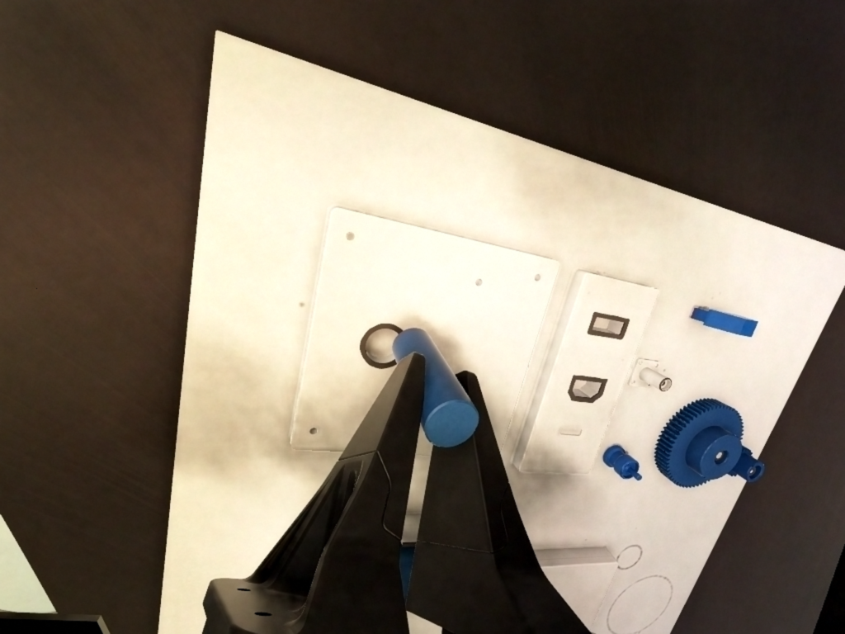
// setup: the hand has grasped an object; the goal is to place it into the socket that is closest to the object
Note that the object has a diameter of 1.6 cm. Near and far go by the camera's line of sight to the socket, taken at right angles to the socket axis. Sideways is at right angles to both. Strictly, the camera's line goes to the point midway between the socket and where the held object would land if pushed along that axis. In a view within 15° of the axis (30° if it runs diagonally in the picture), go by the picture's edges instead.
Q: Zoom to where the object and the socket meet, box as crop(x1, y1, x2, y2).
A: crop(310, 230, 550, 470)
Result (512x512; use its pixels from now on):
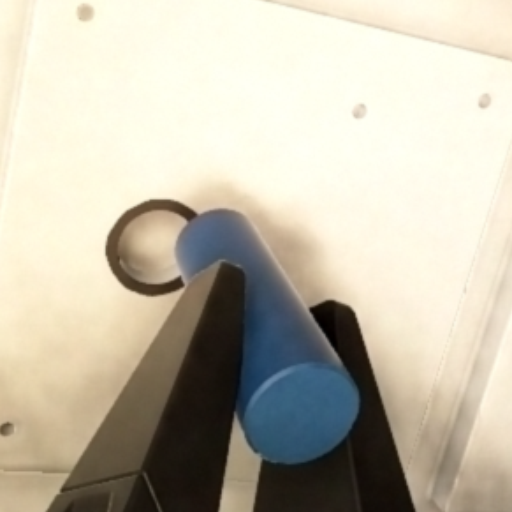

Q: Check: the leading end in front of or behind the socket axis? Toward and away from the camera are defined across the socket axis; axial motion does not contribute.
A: in front

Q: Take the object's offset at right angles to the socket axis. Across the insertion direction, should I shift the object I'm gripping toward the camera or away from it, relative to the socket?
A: I should shift it away from the camera.

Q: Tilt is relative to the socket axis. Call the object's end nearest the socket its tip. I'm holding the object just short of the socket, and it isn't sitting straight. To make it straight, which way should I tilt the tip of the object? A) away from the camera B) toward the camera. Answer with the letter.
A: A

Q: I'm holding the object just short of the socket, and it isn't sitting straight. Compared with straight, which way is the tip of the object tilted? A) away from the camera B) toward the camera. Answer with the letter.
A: B
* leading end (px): [216, 247]
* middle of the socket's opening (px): [157, 248]
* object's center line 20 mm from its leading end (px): [245, 303]
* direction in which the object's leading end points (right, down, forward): [-0.25, -0.38, 0.89]
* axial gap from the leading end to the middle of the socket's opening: 24.0 mm
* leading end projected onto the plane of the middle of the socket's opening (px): [190, 207]
